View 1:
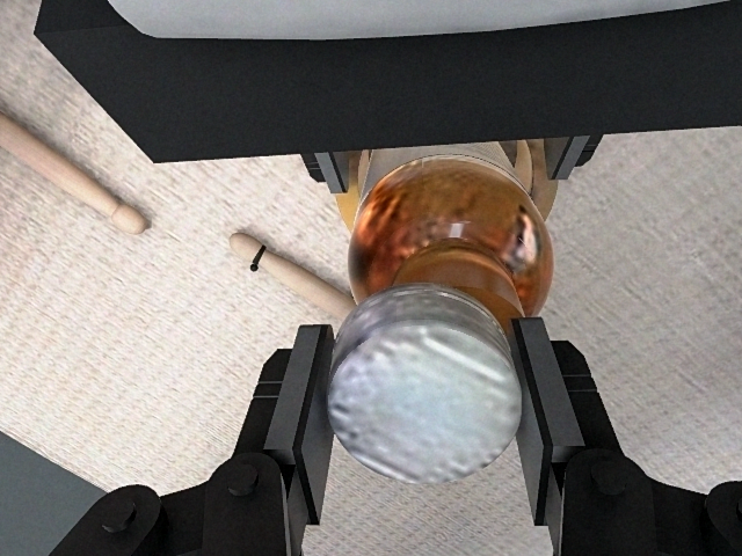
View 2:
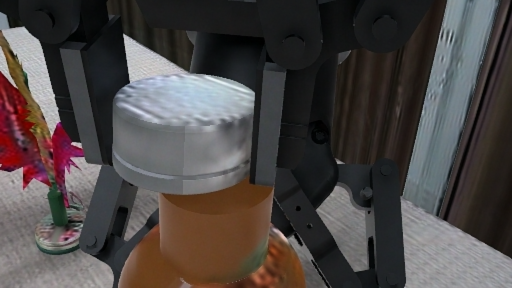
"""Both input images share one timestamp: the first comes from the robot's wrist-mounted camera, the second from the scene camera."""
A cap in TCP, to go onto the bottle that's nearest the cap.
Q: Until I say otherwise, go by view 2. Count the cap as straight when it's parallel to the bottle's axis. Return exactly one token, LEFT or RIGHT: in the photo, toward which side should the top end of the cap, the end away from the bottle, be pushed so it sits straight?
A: LEFT
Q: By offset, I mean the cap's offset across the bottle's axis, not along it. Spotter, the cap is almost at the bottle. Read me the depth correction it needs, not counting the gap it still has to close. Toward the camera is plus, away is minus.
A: +2.6 mm
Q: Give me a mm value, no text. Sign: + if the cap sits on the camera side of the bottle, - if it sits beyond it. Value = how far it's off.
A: -2.6
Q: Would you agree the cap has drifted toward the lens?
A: No
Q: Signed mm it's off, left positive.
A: 8.7 mm
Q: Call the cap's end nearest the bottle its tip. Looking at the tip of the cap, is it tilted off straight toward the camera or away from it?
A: Toward
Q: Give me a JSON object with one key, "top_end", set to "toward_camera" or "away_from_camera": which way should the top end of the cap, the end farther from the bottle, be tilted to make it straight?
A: {"top_end": "toward_camera"}
